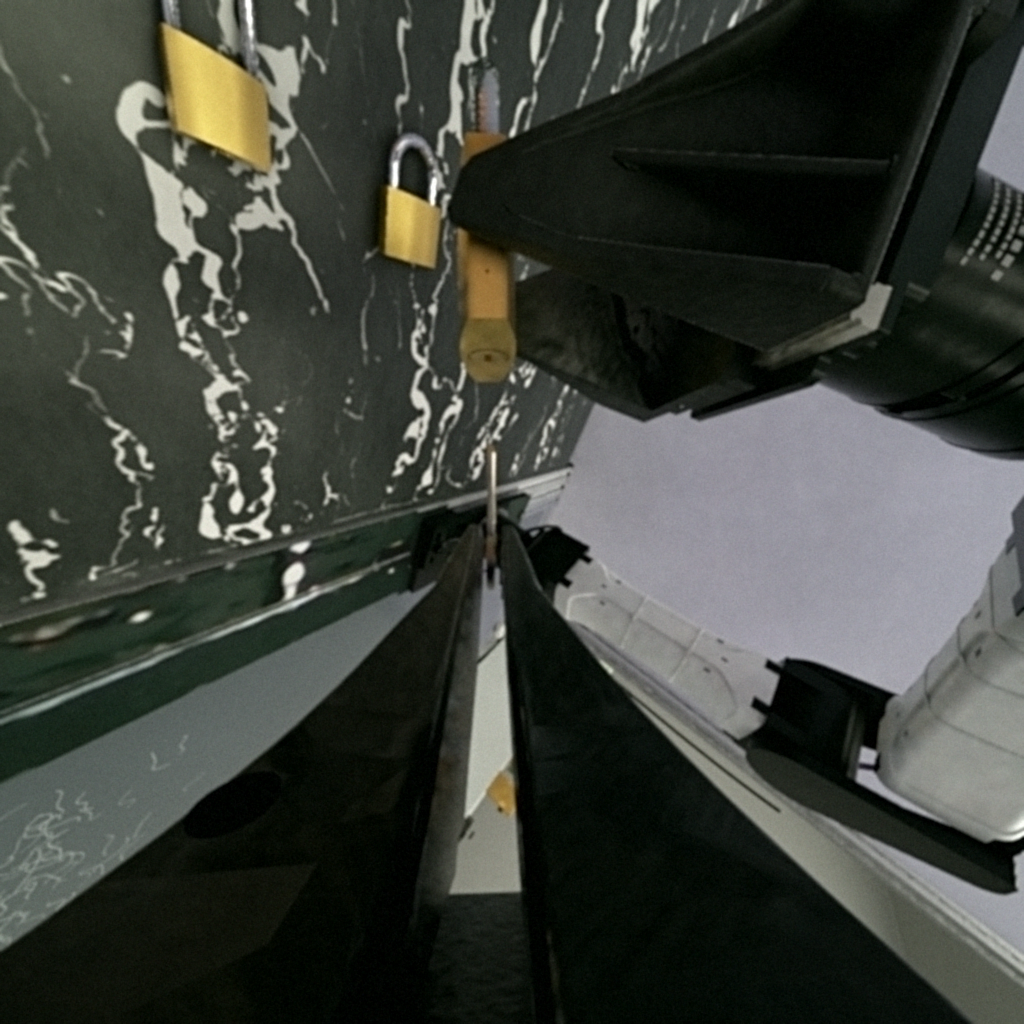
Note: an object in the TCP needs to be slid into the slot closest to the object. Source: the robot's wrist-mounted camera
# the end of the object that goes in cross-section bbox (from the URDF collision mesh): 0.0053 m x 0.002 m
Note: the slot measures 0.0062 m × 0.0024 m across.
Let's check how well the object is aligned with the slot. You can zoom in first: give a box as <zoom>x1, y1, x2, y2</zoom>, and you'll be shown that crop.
<zoom>350, 250, 680, 580</zoom>
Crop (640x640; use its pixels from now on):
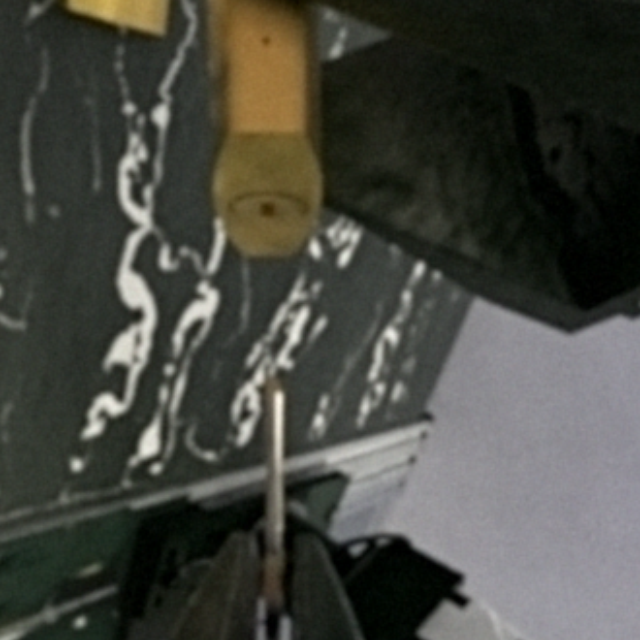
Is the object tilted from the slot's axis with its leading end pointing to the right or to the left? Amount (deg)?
right, 1°
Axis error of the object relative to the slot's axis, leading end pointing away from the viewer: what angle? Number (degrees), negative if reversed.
-5
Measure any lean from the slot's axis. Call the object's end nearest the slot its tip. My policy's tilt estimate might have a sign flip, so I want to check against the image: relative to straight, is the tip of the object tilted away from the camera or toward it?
The tip is tilted toward the camera.
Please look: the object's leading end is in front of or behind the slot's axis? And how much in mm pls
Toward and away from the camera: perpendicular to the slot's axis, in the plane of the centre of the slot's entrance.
in front, 6.7 mm
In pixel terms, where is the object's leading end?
(273, 380)
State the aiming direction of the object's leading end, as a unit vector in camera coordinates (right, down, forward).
[0.01, -0.99, -0.16]
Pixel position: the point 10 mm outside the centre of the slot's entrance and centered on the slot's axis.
(268, 277)
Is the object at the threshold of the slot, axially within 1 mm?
no
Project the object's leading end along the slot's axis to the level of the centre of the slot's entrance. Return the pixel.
(270, 192)
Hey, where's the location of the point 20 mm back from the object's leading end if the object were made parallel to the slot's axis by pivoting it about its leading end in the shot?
(275, 518)
